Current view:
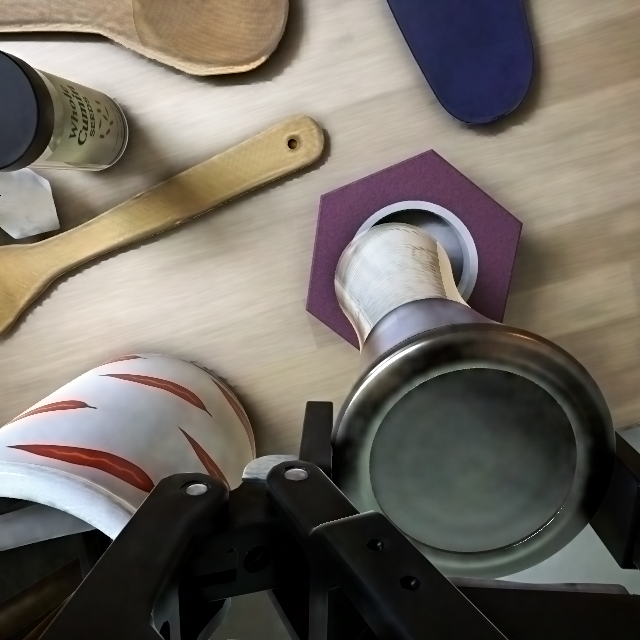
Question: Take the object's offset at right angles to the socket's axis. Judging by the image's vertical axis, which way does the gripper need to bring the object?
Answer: Up
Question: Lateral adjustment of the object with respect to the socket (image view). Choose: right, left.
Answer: Right
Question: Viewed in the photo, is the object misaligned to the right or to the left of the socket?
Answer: Left
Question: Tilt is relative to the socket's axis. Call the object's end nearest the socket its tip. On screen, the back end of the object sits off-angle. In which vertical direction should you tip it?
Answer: Up
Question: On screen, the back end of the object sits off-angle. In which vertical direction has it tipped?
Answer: Down
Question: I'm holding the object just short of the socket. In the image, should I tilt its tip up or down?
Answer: Down
